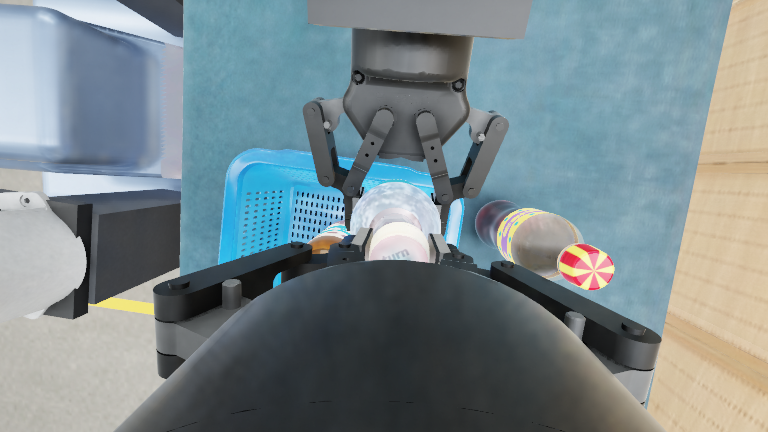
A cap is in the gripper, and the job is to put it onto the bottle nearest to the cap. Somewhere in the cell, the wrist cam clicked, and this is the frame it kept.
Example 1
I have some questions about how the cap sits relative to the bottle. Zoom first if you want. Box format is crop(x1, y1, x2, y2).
crop(350, 200, 450, 300)
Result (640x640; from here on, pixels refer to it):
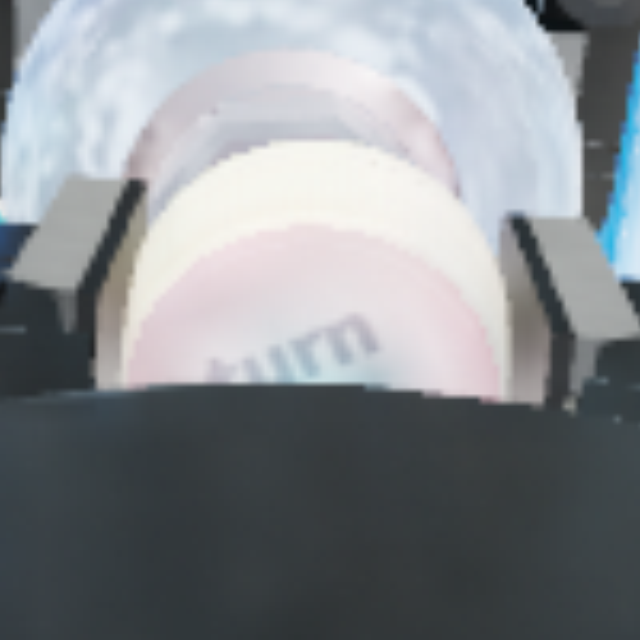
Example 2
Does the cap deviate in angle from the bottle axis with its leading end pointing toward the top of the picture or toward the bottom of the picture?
Up
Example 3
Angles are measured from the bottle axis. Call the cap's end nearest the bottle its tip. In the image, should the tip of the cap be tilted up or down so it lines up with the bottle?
down
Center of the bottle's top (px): (288, 259)
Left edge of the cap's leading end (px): (127, 316)
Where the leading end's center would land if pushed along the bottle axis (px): (315, 306)
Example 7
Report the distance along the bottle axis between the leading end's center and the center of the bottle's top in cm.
Unclear when looking along the axis: roughly 0 to 1.3 cm. A side view would help.
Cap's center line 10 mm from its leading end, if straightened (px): (317, 349)
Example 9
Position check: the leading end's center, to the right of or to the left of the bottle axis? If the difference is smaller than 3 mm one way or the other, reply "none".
none
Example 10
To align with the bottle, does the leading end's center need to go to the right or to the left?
Left
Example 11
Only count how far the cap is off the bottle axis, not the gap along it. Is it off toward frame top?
No
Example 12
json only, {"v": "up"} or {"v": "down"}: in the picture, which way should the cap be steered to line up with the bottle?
{"v": "up"}
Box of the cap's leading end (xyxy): [128, 139, 505, 492]
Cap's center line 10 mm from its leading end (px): (313, 368)
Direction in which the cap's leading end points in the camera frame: [0.06, -0.28, 0.96]
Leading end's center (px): (315, 320)
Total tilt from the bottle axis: 9 deg
